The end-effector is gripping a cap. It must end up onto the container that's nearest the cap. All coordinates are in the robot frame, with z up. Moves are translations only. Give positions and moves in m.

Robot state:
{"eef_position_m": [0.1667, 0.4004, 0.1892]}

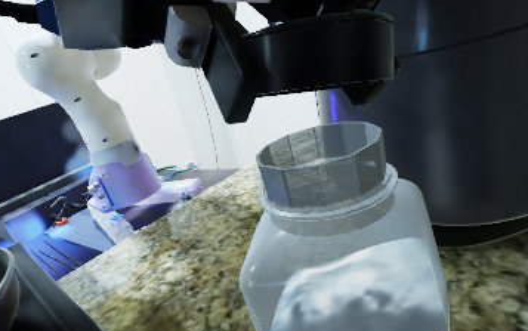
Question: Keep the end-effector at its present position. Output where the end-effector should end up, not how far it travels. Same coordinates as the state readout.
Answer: [0.1667, 0.4004, 0.1892]
